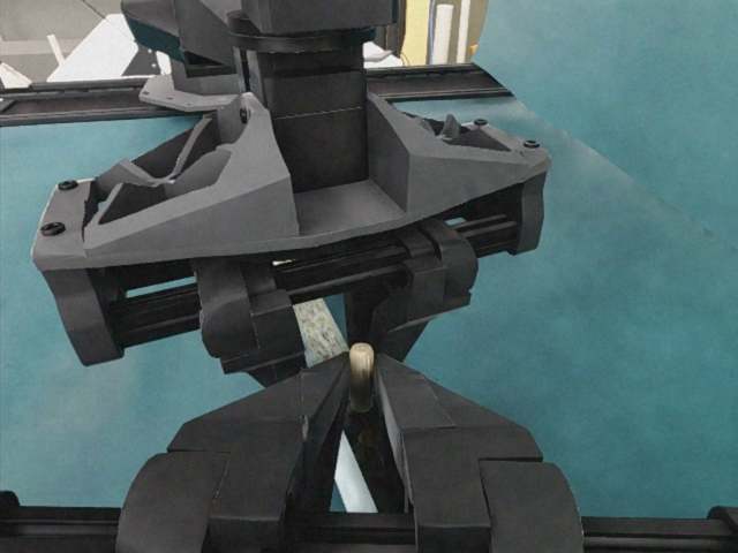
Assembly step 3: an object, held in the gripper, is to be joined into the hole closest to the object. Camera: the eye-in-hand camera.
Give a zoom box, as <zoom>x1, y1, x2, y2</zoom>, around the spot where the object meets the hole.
<zoom>260, 310, 440, 490</zoom>
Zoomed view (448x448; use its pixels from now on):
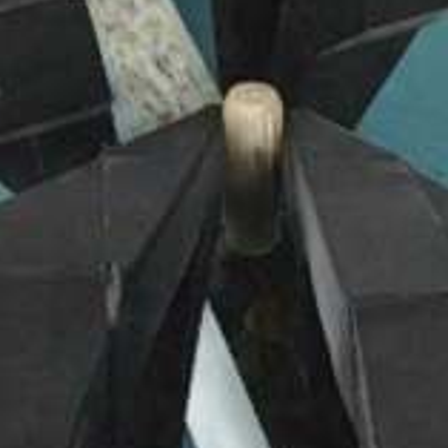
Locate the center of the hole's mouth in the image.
(274, 315)
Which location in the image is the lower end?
(252, 243)
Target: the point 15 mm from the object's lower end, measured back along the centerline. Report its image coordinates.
(252, 154)
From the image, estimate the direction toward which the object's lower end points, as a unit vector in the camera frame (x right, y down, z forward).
[-0.01, 0.92, 0.39]
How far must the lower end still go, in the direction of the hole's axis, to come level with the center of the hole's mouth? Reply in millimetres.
3 mm
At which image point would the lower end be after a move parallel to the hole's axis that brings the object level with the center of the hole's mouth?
(252, 257)
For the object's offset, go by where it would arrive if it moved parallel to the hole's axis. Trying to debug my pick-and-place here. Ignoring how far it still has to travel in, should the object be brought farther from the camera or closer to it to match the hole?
Closer
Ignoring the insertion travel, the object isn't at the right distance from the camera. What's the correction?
Bring it closer to the camera.
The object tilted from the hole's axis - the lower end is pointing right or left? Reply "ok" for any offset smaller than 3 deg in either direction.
ok
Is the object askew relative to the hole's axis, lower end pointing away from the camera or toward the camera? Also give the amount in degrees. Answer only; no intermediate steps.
13 deg toward
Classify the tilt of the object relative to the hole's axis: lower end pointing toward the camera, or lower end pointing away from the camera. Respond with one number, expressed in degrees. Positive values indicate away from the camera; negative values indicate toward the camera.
-13
